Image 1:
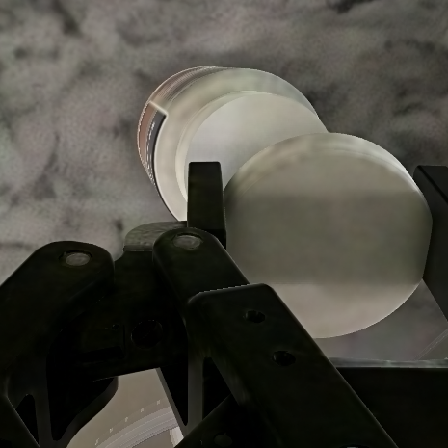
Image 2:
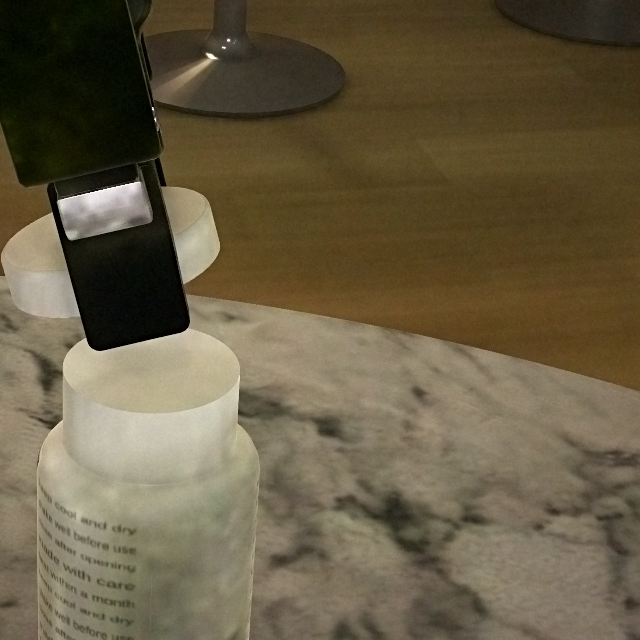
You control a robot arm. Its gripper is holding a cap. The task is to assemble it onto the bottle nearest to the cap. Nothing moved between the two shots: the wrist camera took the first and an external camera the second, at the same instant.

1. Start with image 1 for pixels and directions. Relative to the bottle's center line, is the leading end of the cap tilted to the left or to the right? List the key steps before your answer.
Leading end at (315, 227)
10 mm back along its center line: (323, 250)
If it were straight, that would be at (330, 238)
The difference has a component of 5.2 px to the left
At about 4.54 px/mm, that's 5.2 / 4.54 = 1.1 mm
Its rear end leans asin(1.1 / 10) = 6° that way, so its leading end points to the right
Answer: Right
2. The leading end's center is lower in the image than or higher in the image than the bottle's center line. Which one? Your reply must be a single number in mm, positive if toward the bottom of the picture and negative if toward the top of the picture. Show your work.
Leading end at (315, 227), bottle at (261, 172)
Gap along the axis ≈ 27.8 mm
Pushed straight on, it lands at (283, 203)
Its miss has a component of 31.8 px toward the bottom of the picture
Scale that way ≈ 3.74 px/mm
Offset = 31.8 / 3.74 = 8.5 mm
Answer: 8.5
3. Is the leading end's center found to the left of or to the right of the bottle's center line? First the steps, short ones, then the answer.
Leading end at (315, 227), bottle at (261, 172)
Gap along the axis ≈ 27.8 mm
Pushed straight on, it lands at (283, 203)
Its miss has a component of 23.1 px to the right
Scale that way ≈ 3.72 px/mm
Offset = 23.1 / 3.72 = 6.2 mm
Answer: Right
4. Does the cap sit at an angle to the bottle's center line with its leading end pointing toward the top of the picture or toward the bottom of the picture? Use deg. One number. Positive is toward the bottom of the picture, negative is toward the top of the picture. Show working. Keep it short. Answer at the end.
Leading end at (315, 227)
10 mm back along its center line: (323, 250)
If it were straight, that would be at (330, 238)
The difference has a component of 12.1 px toward the bottom of the picture
At about 4.54 px/mm, that's 12.1 / 4.54 = 2.7 mm
Its rear end leans asin(2.7 / 10) = 16° that way, so its leading end points toward the top of the picture
Answer: -16
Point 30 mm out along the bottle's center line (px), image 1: (292, 193)
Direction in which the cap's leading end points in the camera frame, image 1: [0.01, -0.43, 0.90]
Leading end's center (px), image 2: (116, 271)
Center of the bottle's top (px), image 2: (151, 366)
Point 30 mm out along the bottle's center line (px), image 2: (154, 249)
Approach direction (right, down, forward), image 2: [-0.07, 0.88, 0.47]
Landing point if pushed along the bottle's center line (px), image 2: (115, 379)
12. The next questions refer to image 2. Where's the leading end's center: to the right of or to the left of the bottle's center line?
Left
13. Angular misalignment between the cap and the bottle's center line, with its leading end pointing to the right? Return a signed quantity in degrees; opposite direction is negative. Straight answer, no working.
16
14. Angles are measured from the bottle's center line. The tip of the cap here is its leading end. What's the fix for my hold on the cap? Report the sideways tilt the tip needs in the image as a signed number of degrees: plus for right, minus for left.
-16°
